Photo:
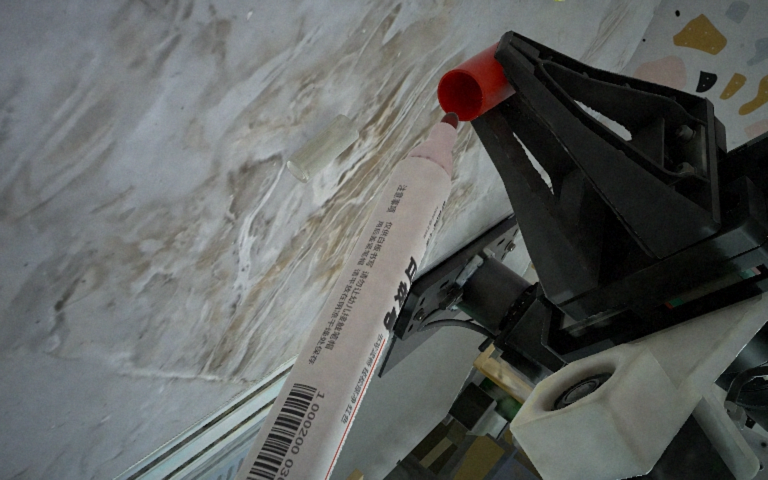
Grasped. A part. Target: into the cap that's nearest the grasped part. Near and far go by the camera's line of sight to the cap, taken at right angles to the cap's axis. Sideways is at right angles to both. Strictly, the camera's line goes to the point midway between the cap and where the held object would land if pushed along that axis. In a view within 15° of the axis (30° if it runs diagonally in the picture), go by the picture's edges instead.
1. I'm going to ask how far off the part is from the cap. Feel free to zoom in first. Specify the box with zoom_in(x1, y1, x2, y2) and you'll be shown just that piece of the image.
zoom_in(380, 20, 540, 180)
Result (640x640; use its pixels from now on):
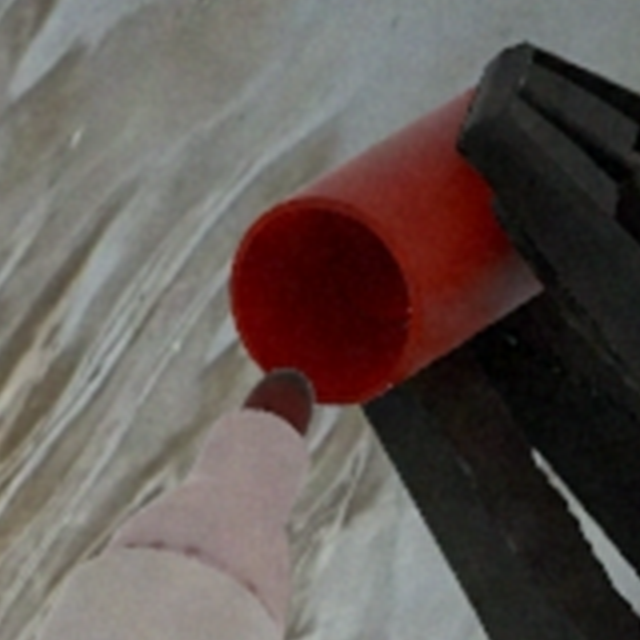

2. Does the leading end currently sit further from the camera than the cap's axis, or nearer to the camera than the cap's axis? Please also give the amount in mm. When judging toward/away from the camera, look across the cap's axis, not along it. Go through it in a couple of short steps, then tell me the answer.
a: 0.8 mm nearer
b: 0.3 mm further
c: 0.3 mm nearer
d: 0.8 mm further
Leading end at (294, 377), cap at (322, 304)
Gap along the axis ≈ 9.5 mm
Pushed straight in, it lands at (354, 336)
Its miss has a component of 9.8 px nearer to the camera
Scale that way ≈ 12.05 px/mm
Offset = 9.8 / 12.05 = 0.8 mm
Answer: a

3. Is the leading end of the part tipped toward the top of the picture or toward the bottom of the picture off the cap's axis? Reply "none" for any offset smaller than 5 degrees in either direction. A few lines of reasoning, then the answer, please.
Leading end at (294, 377)
20 mm back along its center line: (204, 569)
If it were straight, that would be at (151, 474)
The difference has a component of 109.2 px toward the bottom of the picture
At about 15.47 px/mm, that's 109.2 / 15.47 = 7.1 mm
Its tail end leans asin(7.1 / 20) = 21° that way, so its leading end points toward the top of the picture
Answer: up

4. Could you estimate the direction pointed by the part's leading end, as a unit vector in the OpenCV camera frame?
[0.35, -0.74, 0.57]

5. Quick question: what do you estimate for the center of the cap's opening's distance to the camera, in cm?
19.7 cm

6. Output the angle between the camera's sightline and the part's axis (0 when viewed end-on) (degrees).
43

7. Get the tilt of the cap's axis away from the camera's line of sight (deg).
32
